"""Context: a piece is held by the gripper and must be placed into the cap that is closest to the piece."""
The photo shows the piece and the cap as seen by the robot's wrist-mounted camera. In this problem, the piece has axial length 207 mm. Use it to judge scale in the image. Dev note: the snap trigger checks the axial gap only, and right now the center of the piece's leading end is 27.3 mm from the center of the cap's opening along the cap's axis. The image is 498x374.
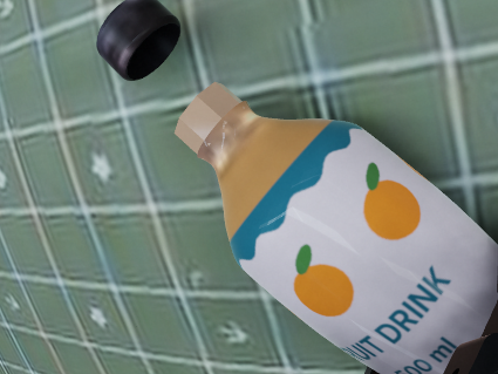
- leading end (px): [198, 108]
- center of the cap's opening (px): [154, 51]

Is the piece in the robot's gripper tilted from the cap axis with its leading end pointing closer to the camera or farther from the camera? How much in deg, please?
closer, 1 degree

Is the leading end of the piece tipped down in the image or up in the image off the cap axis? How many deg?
down, 1 degree
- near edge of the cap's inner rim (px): [143, 40]
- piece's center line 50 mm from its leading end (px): [306, 202]
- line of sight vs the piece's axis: 75 degrees
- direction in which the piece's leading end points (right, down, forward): [-0.77, -0.64, 0.05]
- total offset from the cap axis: 3.7 mm
